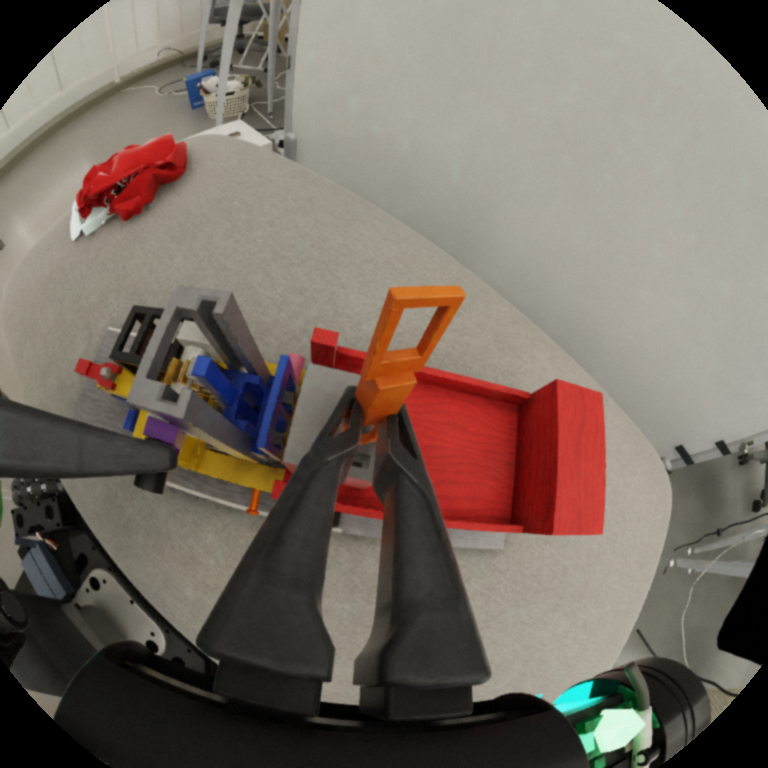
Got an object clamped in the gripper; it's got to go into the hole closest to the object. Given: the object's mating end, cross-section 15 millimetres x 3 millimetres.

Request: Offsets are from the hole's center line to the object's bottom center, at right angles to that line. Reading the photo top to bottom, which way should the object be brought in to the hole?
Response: Toward the bottom
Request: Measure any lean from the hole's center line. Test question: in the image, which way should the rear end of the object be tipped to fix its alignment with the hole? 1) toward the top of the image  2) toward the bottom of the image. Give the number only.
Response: 2
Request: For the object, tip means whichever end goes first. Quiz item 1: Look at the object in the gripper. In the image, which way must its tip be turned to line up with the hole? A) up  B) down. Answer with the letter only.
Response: A
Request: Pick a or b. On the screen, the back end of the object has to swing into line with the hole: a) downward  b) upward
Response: a
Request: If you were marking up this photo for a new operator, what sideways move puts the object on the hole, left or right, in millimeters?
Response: Left, 4 mm
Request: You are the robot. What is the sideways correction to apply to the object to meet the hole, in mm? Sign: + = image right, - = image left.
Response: -4 mm
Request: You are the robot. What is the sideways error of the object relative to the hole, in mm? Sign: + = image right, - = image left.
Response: +4 mm
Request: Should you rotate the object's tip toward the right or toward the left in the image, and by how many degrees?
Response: Toward the right, 3°
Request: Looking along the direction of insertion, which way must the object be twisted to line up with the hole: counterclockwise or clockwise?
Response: clockwise
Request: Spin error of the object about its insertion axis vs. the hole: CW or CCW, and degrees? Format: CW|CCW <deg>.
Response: CCW 27
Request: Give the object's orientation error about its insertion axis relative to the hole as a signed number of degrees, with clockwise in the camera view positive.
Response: -27°
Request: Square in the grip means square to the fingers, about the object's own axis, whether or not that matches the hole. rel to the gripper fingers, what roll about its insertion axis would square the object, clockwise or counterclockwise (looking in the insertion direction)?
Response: clockwise
